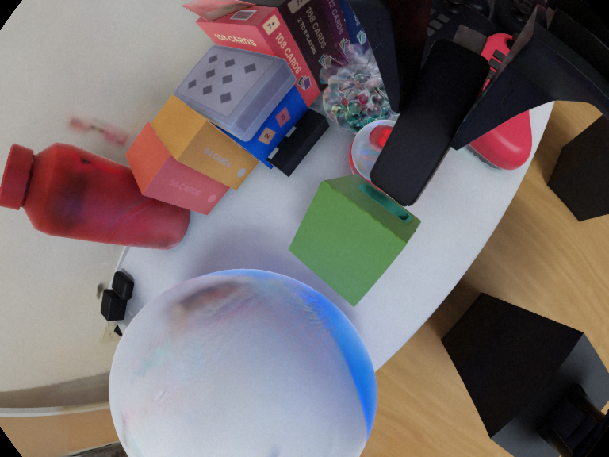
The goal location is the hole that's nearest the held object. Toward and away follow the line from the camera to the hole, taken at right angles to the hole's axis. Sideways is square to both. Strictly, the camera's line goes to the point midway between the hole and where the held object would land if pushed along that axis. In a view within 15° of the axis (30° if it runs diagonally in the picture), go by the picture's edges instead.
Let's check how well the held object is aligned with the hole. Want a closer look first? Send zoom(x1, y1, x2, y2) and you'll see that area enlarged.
zoom(240, 0, 560, 320)
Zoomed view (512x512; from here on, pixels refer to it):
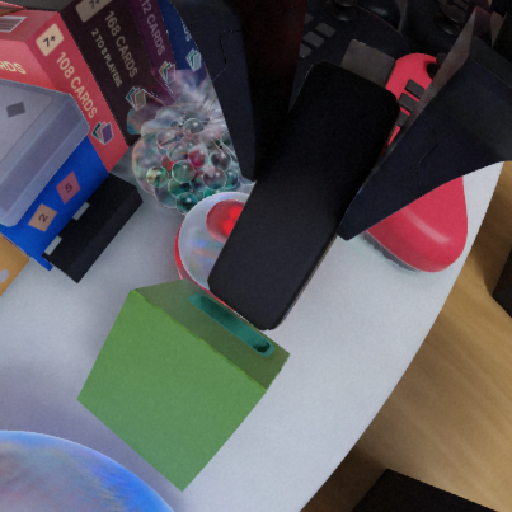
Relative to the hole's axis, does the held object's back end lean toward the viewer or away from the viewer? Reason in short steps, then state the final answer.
If it were straight, the held object would be seen about 74° from end-on
It's seen about 67° from end-on
Its back end leans 74 - 67 = 7° toward the viewer, so its leading end points away from the viewer
=> Toward
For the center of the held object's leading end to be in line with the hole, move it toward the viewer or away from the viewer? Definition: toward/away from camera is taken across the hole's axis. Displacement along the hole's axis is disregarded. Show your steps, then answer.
Leading end at (239, 309), hole at (232, 322)
Gap along the axis ≈ 8.5 mm
Pushed straight in, it lands at (226, 329)
Its miss has a component of 8.7 px toward the viewer
Scale that way ≈ 0.93 px/mm
Offset = 8.7 / 0.93 = 9.4 mm
=> Away
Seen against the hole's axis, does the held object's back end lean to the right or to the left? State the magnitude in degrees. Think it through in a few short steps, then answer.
Leading end at (239, 309)
50 mm back along its center line: (315, 174)
If it were straight, that would be at (317, 176)
The difference has a component of 3.3 px to the left
At about 3.43 px/mm, that's 3.3 / 3.43 = 1.0 mm
Its back end leans asin(1.0 / 50) = 1° that way, so its leading end points to the right
=> 1° left
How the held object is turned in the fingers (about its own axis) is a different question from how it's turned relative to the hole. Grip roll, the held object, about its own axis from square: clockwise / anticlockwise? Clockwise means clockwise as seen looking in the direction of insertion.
Clockwise
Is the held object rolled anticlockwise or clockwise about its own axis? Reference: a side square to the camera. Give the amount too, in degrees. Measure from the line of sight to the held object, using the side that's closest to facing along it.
14° clockwise
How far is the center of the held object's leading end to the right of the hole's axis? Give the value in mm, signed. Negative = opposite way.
-0.3
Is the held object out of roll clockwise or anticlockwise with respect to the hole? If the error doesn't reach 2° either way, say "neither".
Clockwise
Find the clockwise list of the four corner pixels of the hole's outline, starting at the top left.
(188, 300), (204, 295), (272, 344), (262, 355)
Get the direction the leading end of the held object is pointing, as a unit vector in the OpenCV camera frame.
[-0.31, 0.71, 0.63]
